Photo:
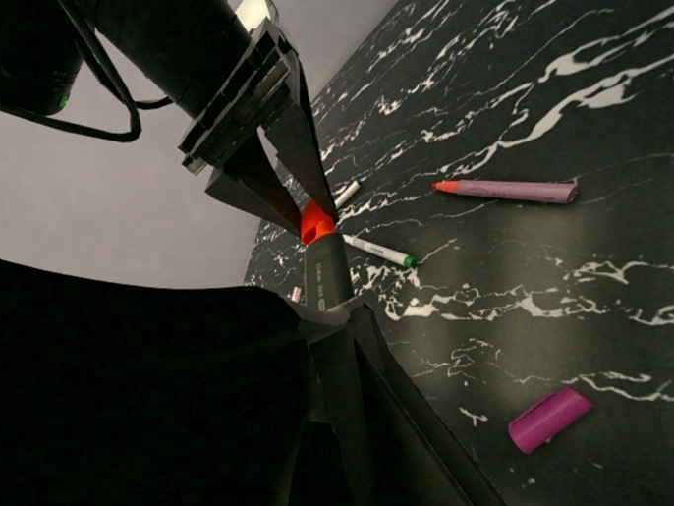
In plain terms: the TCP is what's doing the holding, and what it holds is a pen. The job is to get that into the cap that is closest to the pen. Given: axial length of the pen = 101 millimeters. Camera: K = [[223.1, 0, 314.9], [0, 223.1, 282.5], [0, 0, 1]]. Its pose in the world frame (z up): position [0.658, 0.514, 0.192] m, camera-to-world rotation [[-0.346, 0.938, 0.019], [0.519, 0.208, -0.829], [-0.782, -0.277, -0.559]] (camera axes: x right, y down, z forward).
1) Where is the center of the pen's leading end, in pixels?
[321, 221]

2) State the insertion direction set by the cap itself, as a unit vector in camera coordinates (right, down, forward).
[-0.05, -0.83, 0.56]

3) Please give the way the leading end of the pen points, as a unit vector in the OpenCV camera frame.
[-0.04, -0.75, 0.66]

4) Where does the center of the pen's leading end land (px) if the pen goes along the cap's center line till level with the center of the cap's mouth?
[321, 220]

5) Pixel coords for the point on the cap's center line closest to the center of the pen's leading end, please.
[317, 236]

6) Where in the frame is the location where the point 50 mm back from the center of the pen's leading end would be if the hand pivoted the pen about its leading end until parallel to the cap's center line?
[327, 281]

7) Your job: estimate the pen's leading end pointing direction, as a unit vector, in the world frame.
[-0.68, -0.72, -0.13]

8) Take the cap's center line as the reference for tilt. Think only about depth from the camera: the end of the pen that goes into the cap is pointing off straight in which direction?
Away from the camera

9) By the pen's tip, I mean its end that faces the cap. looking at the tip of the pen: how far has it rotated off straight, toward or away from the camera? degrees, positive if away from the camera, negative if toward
+7°

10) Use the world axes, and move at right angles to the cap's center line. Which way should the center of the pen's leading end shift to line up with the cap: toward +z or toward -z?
-z

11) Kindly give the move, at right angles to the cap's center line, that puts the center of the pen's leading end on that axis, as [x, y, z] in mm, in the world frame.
[8.4, -9.2, -6.3]

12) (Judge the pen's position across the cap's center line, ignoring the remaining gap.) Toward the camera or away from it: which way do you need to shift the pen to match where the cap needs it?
Away

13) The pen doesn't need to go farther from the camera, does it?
Yes, it does.

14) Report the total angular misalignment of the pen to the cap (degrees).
7°
